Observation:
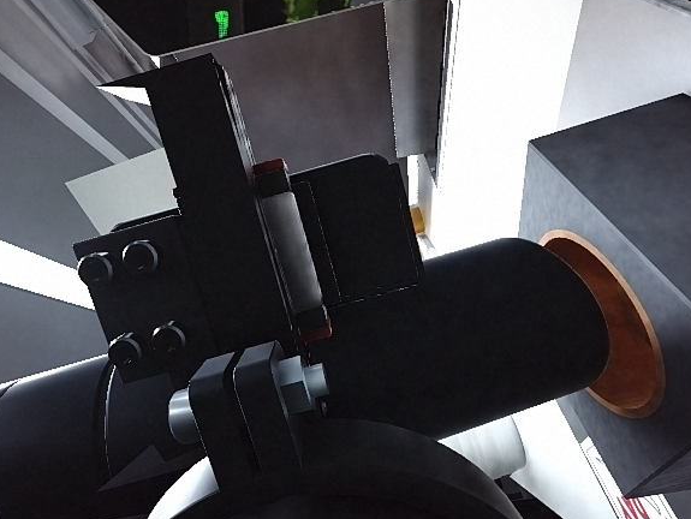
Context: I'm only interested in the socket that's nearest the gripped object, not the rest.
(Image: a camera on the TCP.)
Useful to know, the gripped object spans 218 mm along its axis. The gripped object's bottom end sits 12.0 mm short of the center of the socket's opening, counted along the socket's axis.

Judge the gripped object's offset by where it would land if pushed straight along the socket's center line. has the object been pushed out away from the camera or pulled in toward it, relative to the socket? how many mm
pushed out away from the camera, 5.8 mm
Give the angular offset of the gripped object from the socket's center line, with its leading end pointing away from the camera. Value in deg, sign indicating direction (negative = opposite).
15
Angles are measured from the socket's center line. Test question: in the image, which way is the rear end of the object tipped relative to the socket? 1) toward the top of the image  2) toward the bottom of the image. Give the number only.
2
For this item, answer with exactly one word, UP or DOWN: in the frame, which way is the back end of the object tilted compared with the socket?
DOWN
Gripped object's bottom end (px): [538, 309]
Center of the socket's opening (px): [584, 320]
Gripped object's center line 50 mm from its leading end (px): [423, 347]
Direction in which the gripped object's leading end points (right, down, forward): [0.95, -0.28, 0.12]
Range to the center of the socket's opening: 17.2 cm
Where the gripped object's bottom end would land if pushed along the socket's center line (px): [569, 302]
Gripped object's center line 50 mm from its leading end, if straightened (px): [414, 339]
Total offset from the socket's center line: 0.96 cm
